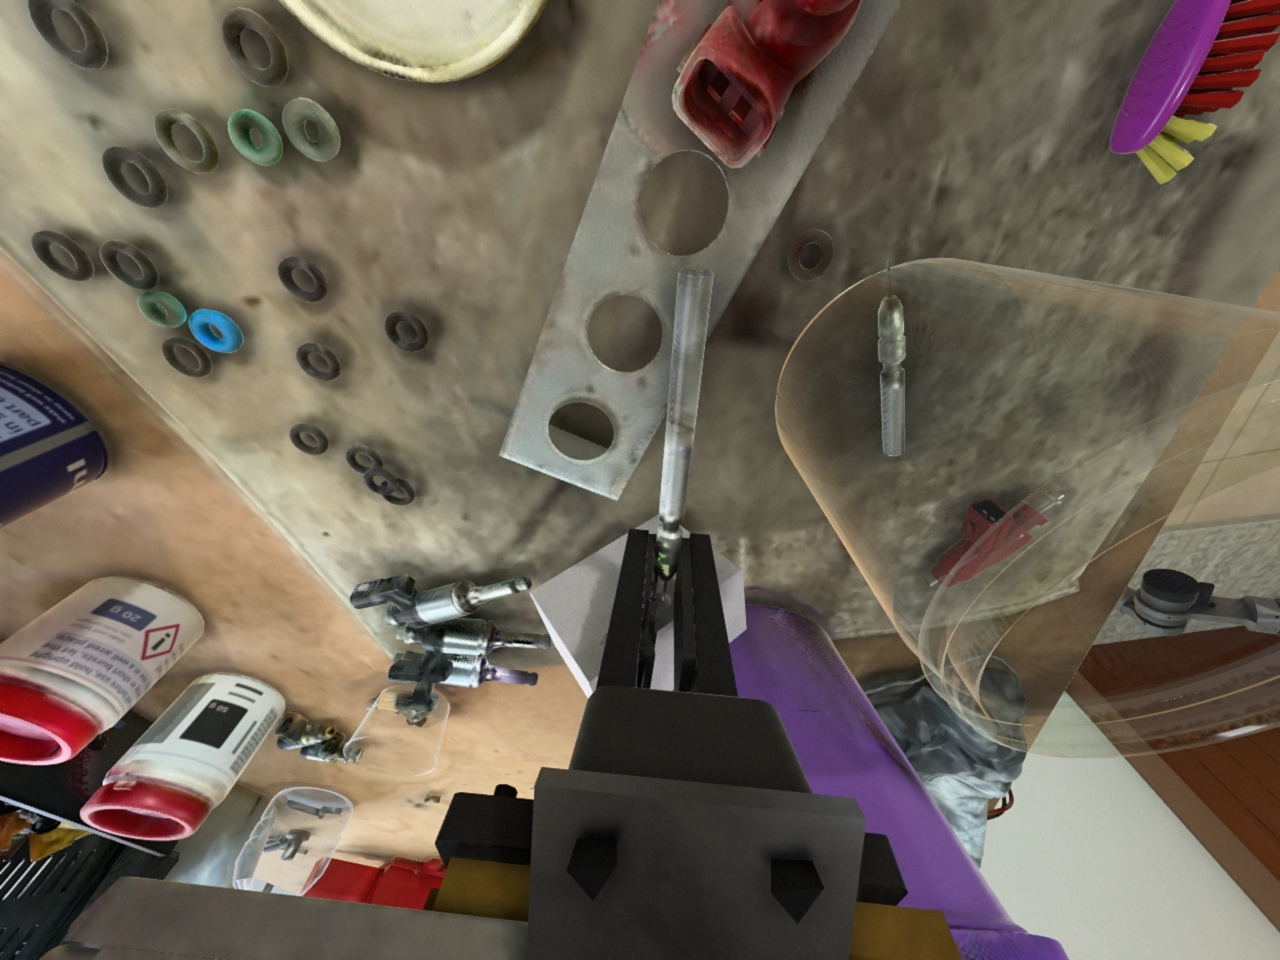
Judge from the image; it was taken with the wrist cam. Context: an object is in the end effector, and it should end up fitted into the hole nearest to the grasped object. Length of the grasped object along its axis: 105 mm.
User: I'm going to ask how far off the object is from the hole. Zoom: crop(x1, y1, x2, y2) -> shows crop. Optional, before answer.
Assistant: crop(610, 540, 720, 650)
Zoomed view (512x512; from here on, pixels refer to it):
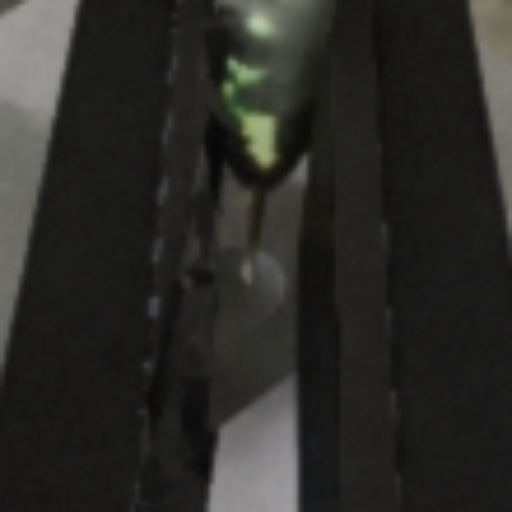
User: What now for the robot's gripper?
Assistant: Tilt the object's tail end 12° to the left, pivoting on its leading end. Move the object 1.2 mm to the left and 2.4 mm further from the camera. Then guide it straight in.
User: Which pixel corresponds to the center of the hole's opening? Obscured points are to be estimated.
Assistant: (233, 288)
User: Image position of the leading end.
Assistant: (248, 284)
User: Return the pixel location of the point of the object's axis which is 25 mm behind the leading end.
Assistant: (272, 40)
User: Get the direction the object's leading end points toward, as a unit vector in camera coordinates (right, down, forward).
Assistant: [-0.04, 0.83, 0.56]
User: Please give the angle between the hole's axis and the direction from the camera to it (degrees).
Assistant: 40°
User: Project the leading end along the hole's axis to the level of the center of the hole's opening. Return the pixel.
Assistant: (253, 309)
